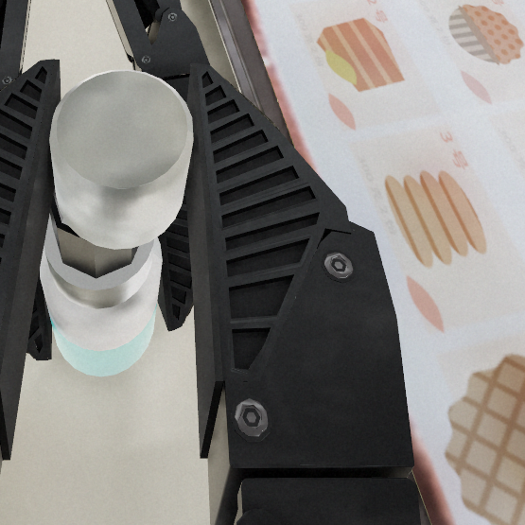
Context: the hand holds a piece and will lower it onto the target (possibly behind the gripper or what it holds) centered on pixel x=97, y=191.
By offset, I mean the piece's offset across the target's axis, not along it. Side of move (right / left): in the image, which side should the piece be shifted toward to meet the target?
Left
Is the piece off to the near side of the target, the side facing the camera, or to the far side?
near
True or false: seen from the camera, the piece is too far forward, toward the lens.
True
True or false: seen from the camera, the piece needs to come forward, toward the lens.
False
